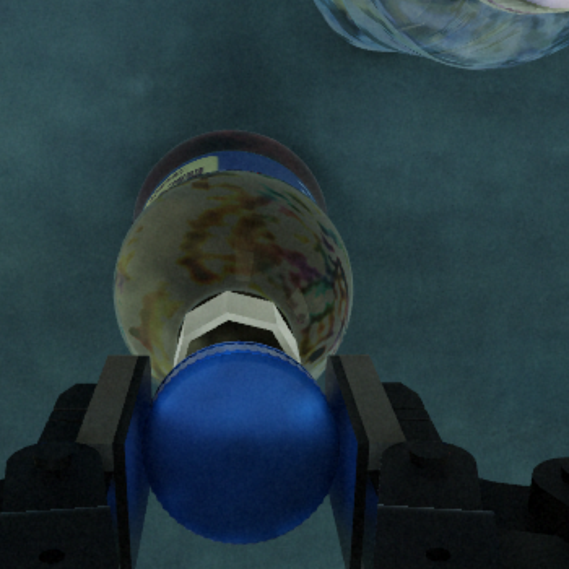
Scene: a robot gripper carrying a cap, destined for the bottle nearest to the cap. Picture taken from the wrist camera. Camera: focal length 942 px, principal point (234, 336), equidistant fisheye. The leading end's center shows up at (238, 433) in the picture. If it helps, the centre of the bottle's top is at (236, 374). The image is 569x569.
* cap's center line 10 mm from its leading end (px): (240, 442)
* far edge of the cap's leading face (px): (242, 522)
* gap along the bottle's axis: 27.3 mm
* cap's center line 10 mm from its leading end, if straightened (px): (239, 459)
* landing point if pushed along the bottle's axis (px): (236, 373)

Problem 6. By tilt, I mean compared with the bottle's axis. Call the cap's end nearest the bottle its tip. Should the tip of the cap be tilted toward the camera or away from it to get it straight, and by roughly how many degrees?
Toward the camera, 16.5°
